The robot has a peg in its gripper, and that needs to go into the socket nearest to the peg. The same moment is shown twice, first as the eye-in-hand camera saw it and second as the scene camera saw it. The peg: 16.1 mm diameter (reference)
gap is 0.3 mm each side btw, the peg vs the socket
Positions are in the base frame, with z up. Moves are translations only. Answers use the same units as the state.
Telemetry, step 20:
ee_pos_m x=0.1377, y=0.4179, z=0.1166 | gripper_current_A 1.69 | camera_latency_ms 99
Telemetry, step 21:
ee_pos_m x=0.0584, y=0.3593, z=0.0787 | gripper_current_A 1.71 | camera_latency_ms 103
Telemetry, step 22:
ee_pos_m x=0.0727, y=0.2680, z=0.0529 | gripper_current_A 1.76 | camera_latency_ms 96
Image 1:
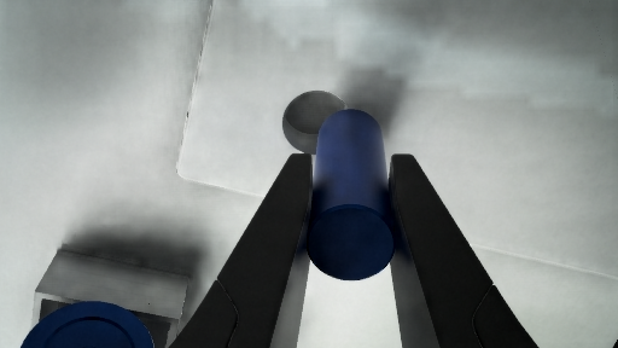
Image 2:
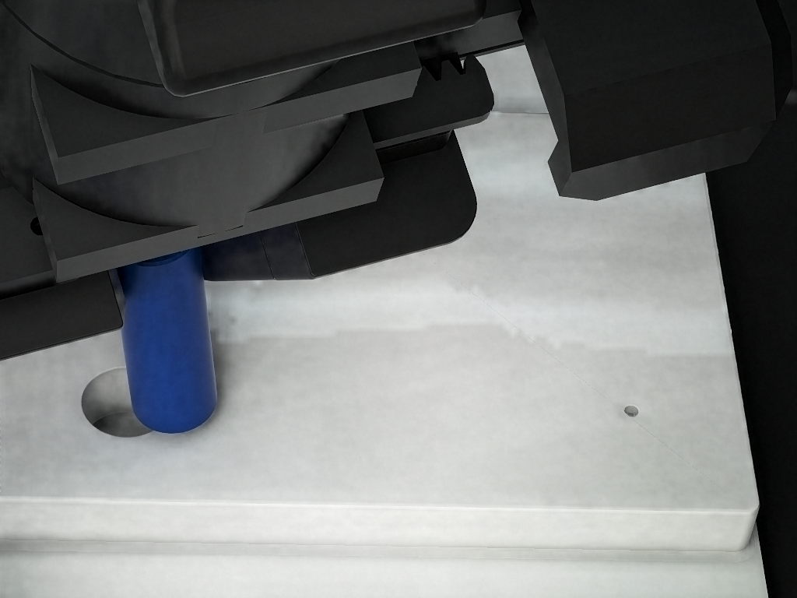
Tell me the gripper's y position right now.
0.2680 m
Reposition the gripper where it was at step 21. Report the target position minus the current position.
x=-0.0143, y=0.0913, z=0.0258
